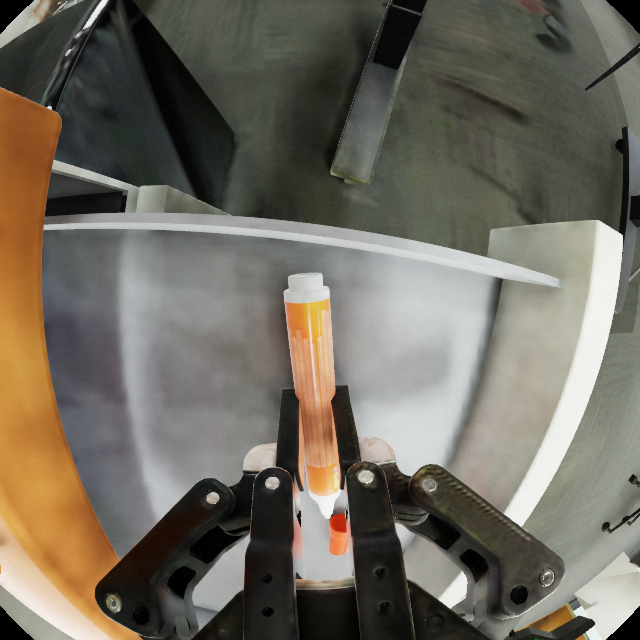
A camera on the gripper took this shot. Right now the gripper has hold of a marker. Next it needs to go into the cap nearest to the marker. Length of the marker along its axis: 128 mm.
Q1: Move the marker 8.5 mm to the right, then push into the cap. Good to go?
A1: No. Swing the marker's rear end 7° to the right and 5° away from the viewer, pivoting on its leading end. Then make that move, and slide it straight in.
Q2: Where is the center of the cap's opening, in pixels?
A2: (342, 523)
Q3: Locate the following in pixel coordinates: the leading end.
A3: (327, 517)
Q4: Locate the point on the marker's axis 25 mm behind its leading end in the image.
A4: (324, 488)
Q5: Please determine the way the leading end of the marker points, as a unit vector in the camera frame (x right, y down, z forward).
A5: [0.07, 0.96, 0.27]
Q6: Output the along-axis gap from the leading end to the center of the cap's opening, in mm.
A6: 1.7
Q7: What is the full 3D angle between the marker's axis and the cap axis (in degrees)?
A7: 8
